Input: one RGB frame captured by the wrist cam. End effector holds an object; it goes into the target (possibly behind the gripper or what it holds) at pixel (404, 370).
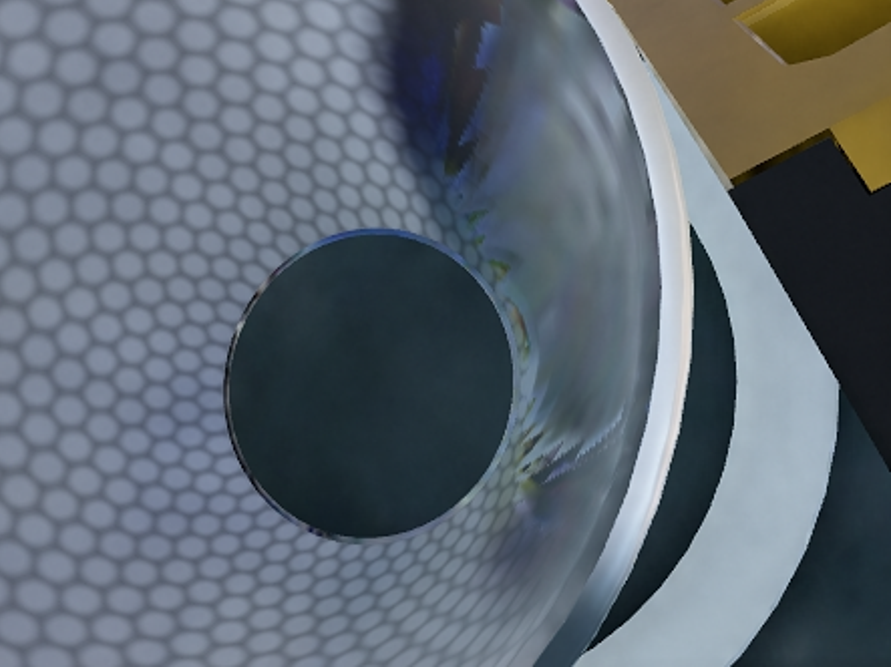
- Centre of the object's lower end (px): (365, 382)
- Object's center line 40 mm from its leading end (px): (164, 311)
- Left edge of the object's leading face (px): (210, 402)
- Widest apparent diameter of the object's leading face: 348 px
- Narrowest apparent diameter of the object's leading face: 322 px

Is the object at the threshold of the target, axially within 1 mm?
No
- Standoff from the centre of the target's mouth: 23 mm
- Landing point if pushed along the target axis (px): (430, 441)
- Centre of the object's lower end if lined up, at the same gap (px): (338, 304)

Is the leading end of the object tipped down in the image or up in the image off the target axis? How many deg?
Up, 9 deg

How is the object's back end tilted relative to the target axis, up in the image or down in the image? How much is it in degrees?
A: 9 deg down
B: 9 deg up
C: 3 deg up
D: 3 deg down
A

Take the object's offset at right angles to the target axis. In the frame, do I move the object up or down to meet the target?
up

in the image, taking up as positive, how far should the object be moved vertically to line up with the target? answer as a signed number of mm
+8 mm

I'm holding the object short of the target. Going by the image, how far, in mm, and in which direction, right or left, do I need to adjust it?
2 mm, left

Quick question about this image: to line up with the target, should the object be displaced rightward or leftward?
It should be displaced leftward.

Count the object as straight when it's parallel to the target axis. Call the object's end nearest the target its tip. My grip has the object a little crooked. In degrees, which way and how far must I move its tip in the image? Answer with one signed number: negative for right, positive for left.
4°

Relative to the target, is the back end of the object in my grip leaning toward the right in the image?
No
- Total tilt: 9 deg
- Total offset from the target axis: 9 mm
